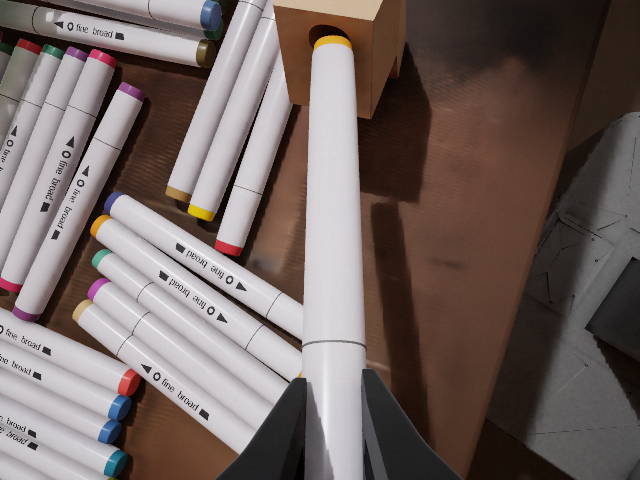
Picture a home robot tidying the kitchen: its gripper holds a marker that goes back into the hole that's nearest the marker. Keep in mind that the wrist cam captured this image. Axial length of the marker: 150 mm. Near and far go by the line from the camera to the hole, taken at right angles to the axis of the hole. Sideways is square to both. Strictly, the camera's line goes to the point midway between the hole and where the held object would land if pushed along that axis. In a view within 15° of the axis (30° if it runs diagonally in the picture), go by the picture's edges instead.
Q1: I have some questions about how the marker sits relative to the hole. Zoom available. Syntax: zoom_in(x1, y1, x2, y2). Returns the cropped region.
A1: zoom_in(240, 0, 410, 170)
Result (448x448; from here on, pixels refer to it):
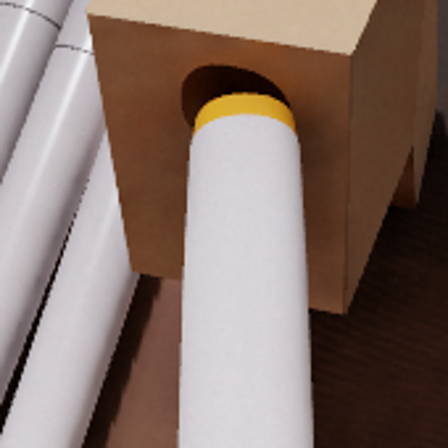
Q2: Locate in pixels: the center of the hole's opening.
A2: (236,112)
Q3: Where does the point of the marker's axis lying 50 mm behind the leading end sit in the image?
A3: (244,403)
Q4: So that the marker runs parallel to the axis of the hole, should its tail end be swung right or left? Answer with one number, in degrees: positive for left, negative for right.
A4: +17
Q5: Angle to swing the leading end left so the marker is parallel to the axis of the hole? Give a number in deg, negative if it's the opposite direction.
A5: -17
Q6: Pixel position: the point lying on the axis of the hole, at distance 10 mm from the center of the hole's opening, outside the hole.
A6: (213,158)
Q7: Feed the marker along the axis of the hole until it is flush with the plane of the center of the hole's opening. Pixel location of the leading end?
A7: (251,115)
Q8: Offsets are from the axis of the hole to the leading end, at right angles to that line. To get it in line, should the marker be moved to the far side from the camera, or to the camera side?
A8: To the far side from the camera, 0.8 mm.
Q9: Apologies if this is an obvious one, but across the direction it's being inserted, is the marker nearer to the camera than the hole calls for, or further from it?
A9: nearer
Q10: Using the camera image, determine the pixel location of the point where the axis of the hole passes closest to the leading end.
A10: (229,124)
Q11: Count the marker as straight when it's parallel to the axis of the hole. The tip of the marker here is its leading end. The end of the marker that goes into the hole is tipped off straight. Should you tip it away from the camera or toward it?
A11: toward
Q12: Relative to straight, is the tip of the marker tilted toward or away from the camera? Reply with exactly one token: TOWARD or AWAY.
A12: AWAY
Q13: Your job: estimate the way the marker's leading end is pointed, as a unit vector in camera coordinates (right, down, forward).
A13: [0.01, -0.87, 0.49]
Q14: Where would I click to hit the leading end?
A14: (244,128)
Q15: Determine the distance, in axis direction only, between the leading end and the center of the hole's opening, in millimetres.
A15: 2.8 mm
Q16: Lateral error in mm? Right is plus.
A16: 2.1 mm
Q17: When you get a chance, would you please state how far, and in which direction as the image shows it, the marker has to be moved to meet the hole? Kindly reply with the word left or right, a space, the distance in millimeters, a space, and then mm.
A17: left 2.1 mm
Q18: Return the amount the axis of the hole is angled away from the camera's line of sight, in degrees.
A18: 42°
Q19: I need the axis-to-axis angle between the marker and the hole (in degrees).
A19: 19°
